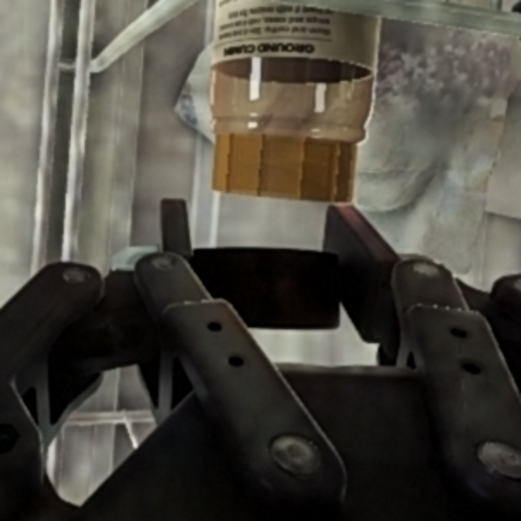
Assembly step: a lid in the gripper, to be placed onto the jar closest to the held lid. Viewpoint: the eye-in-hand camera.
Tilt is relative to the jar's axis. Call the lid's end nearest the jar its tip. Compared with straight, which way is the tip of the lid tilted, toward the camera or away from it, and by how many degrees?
Away from the camera, 13°
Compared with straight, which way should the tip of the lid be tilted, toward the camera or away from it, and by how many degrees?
Toward the camera, 13°
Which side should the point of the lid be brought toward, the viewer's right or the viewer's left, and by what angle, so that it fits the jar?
The viewer's right, 5°
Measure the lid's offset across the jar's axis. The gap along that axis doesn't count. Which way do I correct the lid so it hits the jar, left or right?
right
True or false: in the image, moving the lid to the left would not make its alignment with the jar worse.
False
